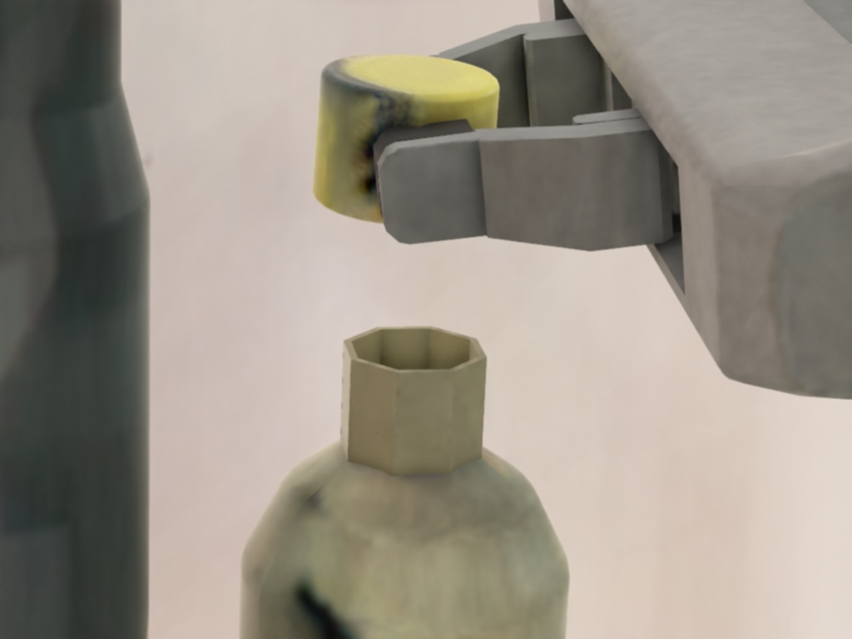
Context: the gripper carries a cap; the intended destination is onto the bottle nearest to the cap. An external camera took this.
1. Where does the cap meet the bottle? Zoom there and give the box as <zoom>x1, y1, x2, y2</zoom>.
<zoom>190, 20, 640, 470</zoom>
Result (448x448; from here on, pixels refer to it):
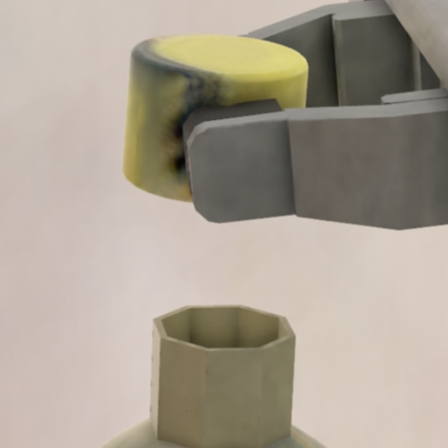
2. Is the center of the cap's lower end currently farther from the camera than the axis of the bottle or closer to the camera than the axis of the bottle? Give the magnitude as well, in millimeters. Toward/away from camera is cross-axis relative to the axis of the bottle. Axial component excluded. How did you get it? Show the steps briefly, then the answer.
Bottom at (210, 180), bottle at (223, 327)
Gap along the axis ≈ 29.7 mm
Pushed straight on, it lands at (204, 327)
Its miss has a component of 1.3 px closer to the camera
Scale that way ≈ 1.72 px/mm
Offset = 1.3 / 1.72 = 0.8 mm
Final answer: Closer, 0.8 mm
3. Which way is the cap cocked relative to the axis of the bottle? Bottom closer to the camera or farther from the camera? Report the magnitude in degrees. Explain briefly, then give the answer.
If it were straight, the cap would be seen about 74° from end-on
It's seen about 73° from end-on
Its back end leans 74 - 73 = 1° closer to the camera, so its bottom points farther from the camera
Final answer: Farther, 1 degree
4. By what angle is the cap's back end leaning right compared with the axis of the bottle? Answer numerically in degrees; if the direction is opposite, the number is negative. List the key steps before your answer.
Bottom at (210, 180)
20 mm back along its center line: (217, 78)
If it were straight, that would be at (214, 78)
The difference has a component of 3.6 px right
At about 5.33 px/mm, that's 3.6 / 5.33 = 0.7 mm
Its back end leans asin(0.7 / 20) = 2° that way, so its bottom points left
Final answer: +2
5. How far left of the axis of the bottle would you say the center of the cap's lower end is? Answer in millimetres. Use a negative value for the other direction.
+3.7
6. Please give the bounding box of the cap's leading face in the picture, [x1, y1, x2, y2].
[121, 155, 298, 207]
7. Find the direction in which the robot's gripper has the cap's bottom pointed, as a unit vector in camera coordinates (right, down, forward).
[-0.07, 0.94, 0.33]
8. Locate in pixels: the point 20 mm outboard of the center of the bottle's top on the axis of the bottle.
(227, 228)
